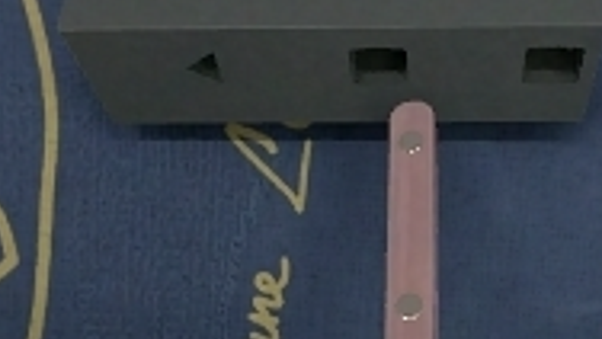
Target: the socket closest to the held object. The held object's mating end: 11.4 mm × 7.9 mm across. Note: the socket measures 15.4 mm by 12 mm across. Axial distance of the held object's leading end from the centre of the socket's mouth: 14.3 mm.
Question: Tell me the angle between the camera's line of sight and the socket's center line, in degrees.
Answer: 42 degrees

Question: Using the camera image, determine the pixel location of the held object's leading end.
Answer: [413, 110]

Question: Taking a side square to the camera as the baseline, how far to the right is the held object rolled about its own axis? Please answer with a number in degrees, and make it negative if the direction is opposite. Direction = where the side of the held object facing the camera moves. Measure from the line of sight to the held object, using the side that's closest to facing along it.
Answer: -8

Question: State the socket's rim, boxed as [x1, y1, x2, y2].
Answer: [347, 47, 408, 85]

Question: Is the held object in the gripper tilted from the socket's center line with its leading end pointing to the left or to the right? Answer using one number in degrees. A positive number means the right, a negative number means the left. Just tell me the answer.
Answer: -1

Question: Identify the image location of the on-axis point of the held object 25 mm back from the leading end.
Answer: [412, 191]

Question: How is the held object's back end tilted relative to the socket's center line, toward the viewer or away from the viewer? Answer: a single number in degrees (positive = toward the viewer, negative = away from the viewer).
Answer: -2

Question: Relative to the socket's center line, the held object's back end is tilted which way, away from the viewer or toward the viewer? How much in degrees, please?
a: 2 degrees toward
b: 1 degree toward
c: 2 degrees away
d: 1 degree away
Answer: c

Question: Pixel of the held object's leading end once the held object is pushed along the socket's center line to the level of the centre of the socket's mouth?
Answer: [414, 69]

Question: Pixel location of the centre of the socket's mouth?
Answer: [378, 67]

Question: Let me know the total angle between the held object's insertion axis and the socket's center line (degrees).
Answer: 2 degrees
